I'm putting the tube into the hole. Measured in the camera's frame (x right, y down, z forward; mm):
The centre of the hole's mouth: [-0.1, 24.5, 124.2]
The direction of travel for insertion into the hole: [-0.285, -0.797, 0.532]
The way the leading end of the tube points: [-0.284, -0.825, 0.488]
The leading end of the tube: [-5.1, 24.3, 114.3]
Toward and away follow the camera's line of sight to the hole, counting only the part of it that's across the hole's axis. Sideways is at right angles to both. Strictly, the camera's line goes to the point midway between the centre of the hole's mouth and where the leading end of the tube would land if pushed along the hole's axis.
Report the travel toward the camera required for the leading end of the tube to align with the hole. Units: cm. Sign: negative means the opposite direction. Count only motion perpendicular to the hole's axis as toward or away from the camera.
-0.89

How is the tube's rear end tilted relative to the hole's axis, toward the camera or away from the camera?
Away

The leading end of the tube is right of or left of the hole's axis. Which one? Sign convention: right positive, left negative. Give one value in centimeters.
-0.55
